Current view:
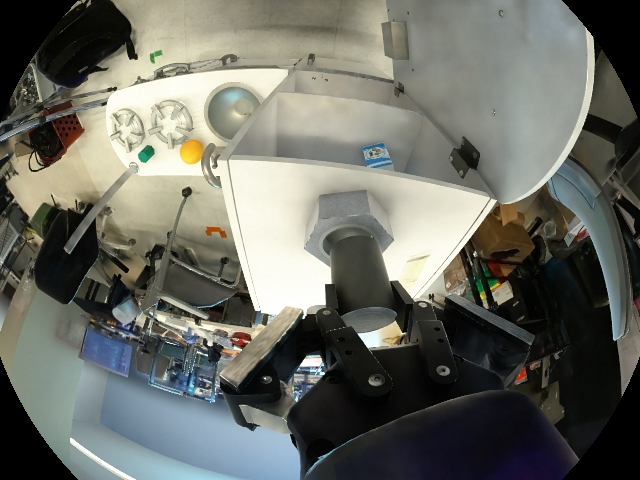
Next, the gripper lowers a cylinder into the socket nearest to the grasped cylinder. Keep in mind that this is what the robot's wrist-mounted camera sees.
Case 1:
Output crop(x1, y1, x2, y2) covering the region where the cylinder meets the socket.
crop(270, 200, 420, 350)
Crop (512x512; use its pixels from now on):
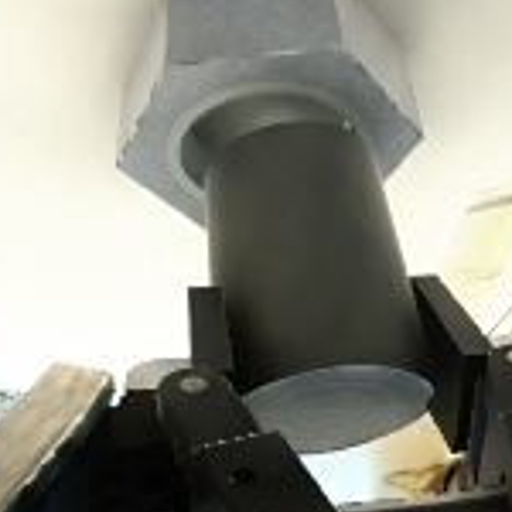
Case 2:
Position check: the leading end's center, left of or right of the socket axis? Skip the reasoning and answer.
right
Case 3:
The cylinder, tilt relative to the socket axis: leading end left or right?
left
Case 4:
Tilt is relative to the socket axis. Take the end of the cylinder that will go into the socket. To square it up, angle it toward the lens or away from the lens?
Toward the lens
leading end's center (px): (290, 179)
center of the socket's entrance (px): (268, 154)
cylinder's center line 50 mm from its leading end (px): (321, 363)
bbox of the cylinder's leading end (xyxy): [203, 117, 375, 231]
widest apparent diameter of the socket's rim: 178 px
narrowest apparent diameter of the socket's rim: 114 px
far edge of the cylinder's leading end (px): (293, 230)
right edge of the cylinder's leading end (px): (376, 167)
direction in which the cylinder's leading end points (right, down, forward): [-0.04, -0.72, 0.69]
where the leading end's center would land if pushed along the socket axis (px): (288, 157)
